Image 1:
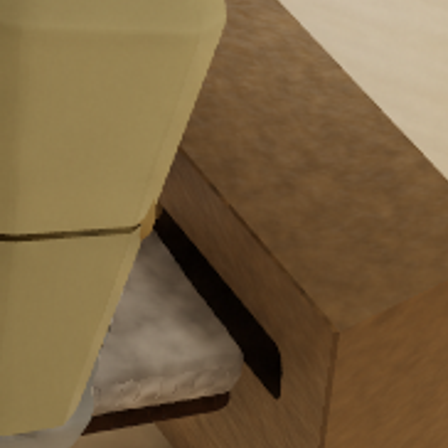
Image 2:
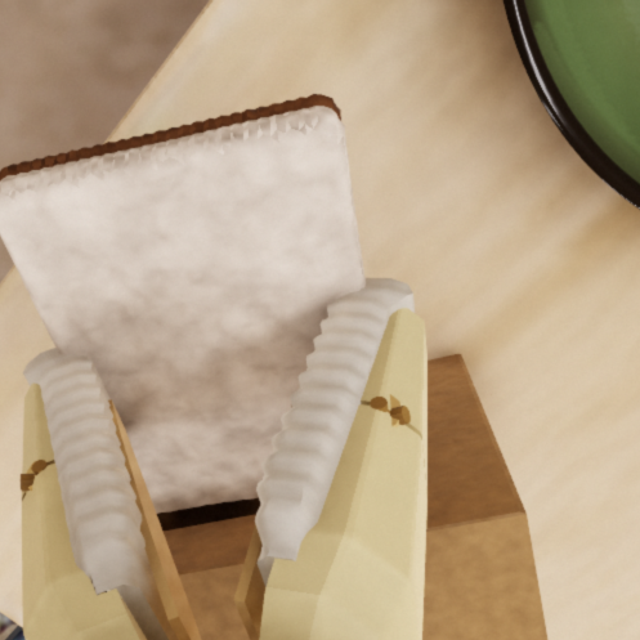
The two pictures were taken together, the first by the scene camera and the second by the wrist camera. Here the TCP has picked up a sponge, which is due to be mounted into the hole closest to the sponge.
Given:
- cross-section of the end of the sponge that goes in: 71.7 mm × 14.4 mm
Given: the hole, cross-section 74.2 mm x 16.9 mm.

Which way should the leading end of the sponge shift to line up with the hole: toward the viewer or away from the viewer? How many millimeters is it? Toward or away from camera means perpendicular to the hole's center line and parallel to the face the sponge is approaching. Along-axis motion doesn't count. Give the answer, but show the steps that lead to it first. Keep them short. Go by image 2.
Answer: Image 2: leading end at [261, 483], hole at [266, 496]
Image 1: leading end at [159, 264], hole at [179, 254]
Let g be the gap along the axis, d the offset away from image 2's camera, and s the offset to the right in image 2
s ≈ -0.3 mm
In image 2 it looks 3.8 mm out along the axis: 0.87 g + 0.5 d = 3.8
In image 1 it looks 0.3 mm across the axis (down is positive): 0.76 d - 0.66 s = 0.3
Solving: g = 4.3 mm, d = 0.1 mm
Answer: Toward, 0.1 mm

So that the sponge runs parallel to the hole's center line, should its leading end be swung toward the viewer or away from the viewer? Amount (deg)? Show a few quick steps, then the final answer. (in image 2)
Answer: If it were straight, the sponge would be seen about 61° from end-on
It's seen about 41° from end-on
Its tail end leans 61 - 41 = 20° toward the viewer, so its leading end points away from the viewer
Answer: Toward, 20°

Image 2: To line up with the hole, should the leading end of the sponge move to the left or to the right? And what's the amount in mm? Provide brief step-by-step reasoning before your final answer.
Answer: Leading end at [261, 483], hole at [266, 496]
Gap along the axis ≈ 4.3 mm
Pushed straight in, it lands at [265, 496]
Its miss has a component of 1.1 px to the left
Scale that way ≈ 3.52 px/mm
Offset = 1.1 / 3.52 = 0.3 mm
Answer: Right, 0.3 mm

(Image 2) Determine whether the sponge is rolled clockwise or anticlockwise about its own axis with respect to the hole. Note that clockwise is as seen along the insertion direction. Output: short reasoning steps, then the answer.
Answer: Across its leading end, its midline runs from [145, 501] to [383, 464]
Matched to the hole, that would run from [145, 499] to [384, 466]
So it's rolled about 2° anticlockwise
Answer: Anticlockwise
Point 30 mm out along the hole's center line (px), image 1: [32, 314]
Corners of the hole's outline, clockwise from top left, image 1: [83, 110], [284, 352], [279, 405], [85, 167]
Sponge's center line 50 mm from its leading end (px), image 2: [220, 353]
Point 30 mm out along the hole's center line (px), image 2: [237, 403]
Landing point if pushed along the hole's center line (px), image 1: [179, 255]
